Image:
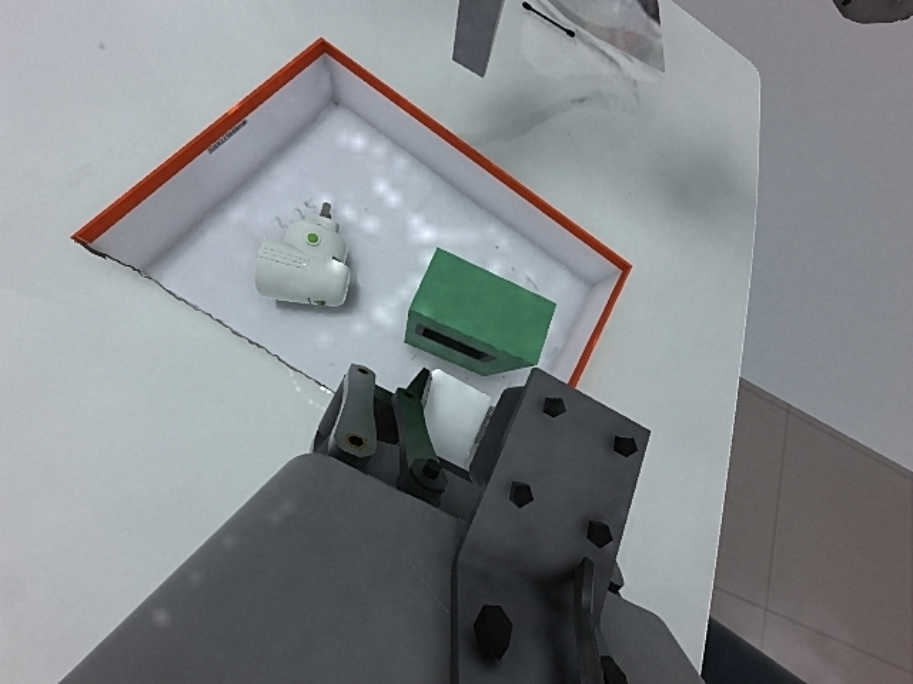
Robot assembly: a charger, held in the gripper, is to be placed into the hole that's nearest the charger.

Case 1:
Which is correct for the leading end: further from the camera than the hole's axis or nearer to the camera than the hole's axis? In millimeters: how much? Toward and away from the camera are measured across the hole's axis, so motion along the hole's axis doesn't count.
Unclear from this view: somewhere between 2 mm further and 19 mm further. I'd look again from closer, or from another side.
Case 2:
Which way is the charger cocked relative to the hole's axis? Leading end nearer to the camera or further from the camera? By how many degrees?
2.5° further
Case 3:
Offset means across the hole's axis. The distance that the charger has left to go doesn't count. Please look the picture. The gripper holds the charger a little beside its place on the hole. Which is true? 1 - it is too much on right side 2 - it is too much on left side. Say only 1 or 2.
1
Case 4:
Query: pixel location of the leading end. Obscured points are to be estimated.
(461, 384)
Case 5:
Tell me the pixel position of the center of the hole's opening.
(453, 344)
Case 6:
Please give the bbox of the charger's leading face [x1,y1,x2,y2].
[431, 367, 494, 398]
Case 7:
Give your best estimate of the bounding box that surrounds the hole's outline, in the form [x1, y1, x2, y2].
[421, 327, 489, 360]
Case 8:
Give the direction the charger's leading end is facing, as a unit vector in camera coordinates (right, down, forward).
[0.44, -0.85, 0.29]
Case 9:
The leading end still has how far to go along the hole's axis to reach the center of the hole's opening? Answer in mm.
20 mm
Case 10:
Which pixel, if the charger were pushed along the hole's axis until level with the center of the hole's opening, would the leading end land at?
(472, 357)
